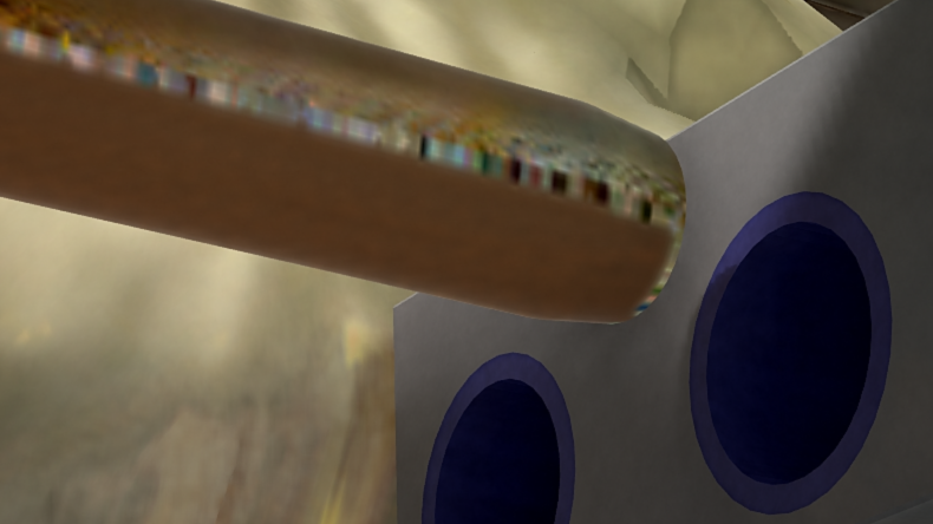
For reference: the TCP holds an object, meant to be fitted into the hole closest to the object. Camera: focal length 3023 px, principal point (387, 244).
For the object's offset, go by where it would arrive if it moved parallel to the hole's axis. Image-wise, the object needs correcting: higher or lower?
Lower
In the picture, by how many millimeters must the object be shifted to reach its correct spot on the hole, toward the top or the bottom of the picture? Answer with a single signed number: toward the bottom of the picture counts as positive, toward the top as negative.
+11.2 mm
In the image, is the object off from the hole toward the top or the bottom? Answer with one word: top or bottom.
top
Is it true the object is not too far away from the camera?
No
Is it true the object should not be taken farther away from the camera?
Yes
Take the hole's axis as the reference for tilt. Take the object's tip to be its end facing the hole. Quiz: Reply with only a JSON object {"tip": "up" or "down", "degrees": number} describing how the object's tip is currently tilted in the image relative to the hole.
{"tip": "down", "degrees": 2}
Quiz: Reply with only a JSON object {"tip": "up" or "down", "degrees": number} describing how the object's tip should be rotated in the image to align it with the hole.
{"tip": "up", "degrees": 2}
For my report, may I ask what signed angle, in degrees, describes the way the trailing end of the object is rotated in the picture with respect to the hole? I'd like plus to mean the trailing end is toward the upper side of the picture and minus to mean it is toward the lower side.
+2°
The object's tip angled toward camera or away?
away
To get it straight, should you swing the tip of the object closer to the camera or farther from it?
closer
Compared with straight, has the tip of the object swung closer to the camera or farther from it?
farther
